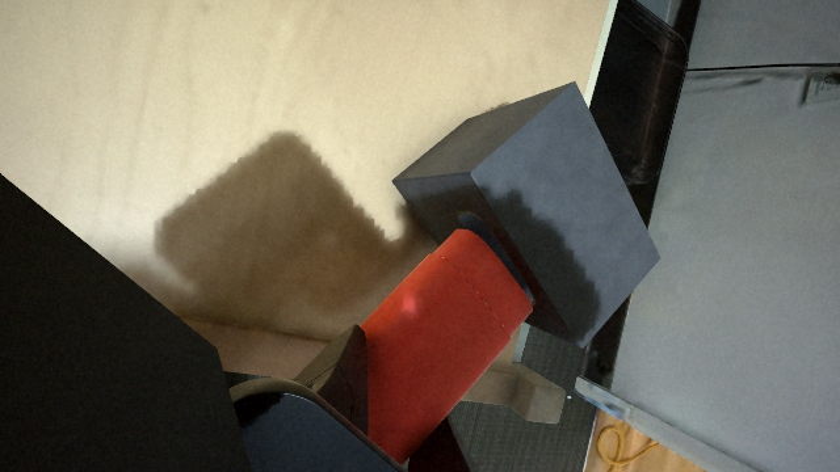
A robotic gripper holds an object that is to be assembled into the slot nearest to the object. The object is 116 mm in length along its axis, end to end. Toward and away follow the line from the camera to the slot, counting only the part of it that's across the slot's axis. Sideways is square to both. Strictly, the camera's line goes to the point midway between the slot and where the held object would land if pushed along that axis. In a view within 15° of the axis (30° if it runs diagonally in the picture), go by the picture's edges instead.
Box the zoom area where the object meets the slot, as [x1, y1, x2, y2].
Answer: [220, 110, 580, 470]
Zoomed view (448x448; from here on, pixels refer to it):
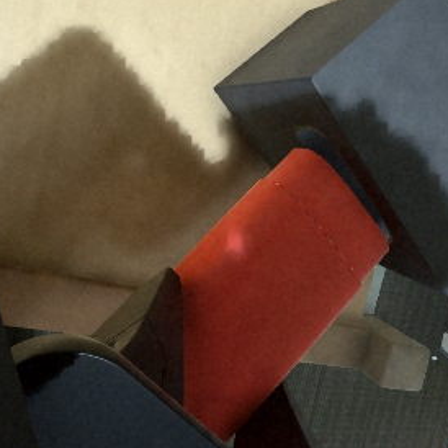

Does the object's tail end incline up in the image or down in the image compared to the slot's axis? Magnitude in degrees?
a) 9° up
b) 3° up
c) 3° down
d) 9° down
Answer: c

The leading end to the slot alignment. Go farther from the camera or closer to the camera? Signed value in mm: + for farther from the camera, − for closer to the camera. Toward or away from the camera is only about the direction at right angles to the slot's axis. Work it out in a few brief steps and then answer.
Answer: Leading end at (342, 199), slot at (343, 185)
Gap along the axis ≈ 5.4 mm
Pushed straight in, it lands at (355, 186)
Its miss has a component of 7.5 px closer to the camera
Scale that way ≈ 1.23 px/mm
Offset = 7.5 / 1.23 = 6.1 mm
Answer: +6.1
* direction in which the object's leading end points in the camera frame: [0.69, -0.68, 0.26]
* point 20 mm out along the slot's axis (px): (297, 230)
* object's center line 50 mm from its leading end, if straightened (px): (213, 327)
